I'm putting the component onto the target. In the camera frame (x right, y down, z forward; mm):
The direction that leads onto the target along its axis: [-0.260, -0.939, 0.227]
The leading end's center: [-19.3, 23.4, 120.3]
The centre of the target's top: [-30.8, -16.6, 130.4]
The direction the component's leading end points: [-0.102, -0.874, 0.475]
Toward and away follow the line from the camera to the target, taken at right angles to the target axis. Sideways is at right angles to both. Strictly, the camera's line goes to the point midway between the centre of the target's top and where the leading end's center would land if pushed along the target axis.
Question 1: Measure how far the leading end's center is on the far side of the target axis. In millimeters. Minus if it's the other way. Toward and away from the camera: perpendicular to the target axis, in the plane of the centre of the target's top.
0
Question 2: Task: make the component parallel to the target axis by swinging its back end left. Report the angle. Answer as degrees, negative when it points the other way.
-11
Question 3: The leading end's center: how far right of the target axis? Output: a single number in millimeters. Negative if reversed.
0
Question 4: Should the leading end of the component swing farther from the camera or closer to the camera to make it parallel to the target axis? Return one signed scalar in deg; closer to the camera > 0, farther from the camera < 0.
14
